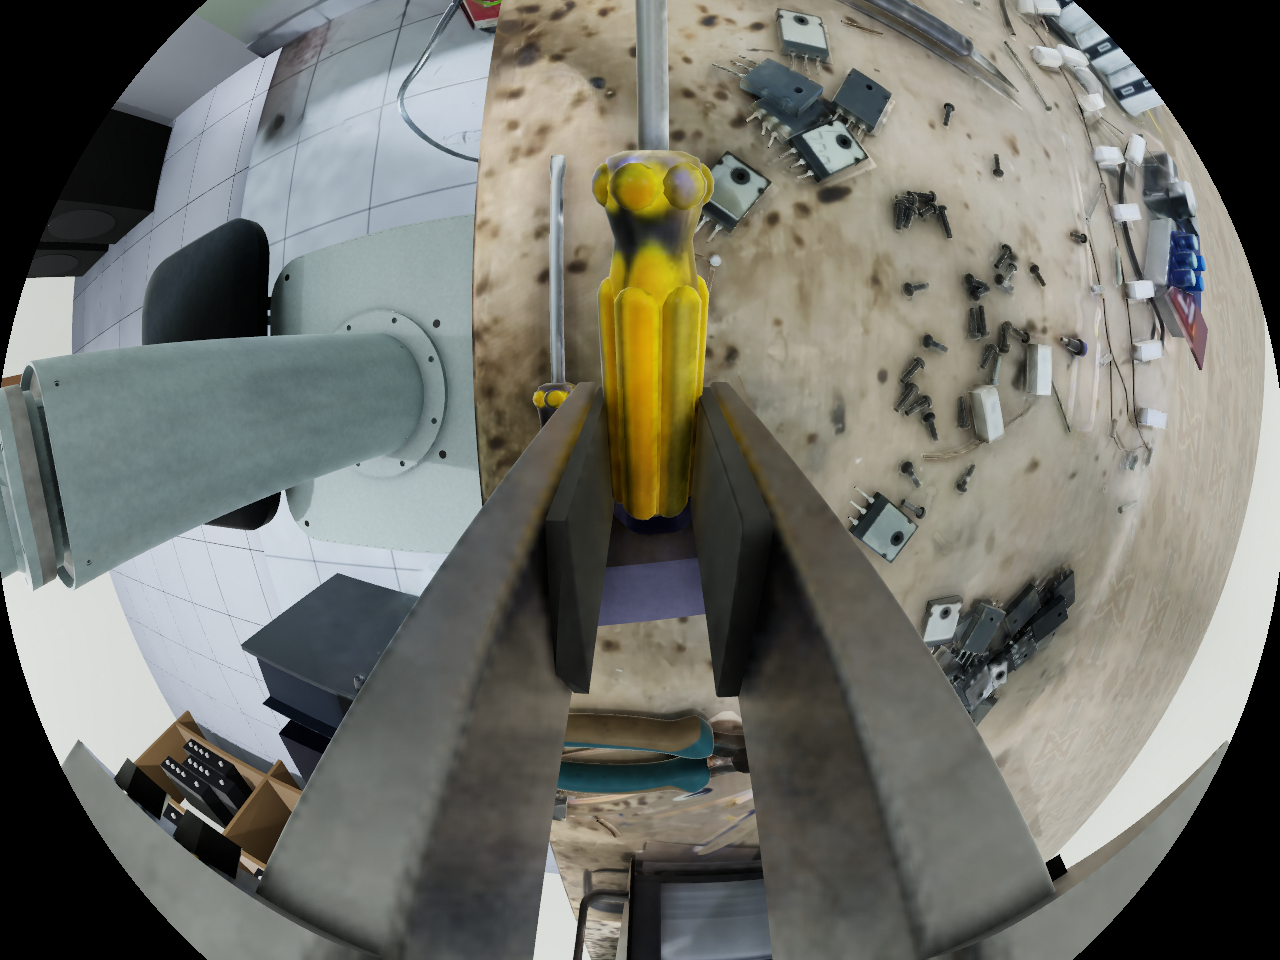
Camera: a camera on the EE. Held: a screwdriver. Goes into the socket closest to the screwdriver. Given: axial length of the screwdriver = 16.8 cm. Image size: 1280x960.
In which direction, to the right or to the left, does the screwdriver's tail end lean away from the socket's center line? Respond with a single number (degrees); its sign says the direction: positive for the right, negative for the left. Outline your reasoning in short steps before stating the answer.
Leading end at [652, 498]
50 mm back along its center line: [653, 274]
If it were straight, that would be at [648, 269]
The difference has a component of 4.2 px to the right
At about 5.96 px/mm, that's 4.2 / 5.96 = 0.7 mm
Its tail end leans asin(0.7 / 50) = 1° that way, so its leading end points to the left
=> 1
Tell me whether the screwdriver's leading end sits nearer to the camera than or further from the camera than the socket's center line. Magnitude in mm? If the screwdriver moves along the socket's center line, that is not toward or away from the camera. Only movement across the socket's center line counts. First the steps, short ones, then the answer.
Leading end at [652, 498], socket at [655, 506]
Gap along the axis ≈ 3.7 mm
Pushed straight in, it lands at [652, 510]
Its miss has a component of 4.6 px nearer to the camera
Scale that way ≈ 2.76 px/mm
Offset = 4.6 / 2.76 = 1.7 mm
=> 1.7 mm nearer
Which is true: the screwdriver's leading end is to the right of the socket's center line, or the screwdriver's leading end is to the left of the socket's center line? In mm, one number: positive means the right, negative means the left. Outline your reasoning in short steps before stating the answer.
Leading end at [652, 498], socket at [655, 506]
Gap along the axis ≈ 3.7 mm
Pushed straight in, it lands at [652, 510]
Its miss has a component of 3.0 px to the left
Scale that way ≈ 4.31 px/mm
Offset = 3.0 / 4.31 = 0.7 mm
=> -0.7
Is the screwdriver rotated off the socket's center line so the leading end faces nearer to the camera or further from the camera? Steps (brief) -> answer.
If it were straight, the screwdriver would be seen about 52° from end-on
It's seen about 47° from end-on
Its tail end leans 52 - 47 = 5° nearer to the camera, so its leading end points further from the camera
=> further
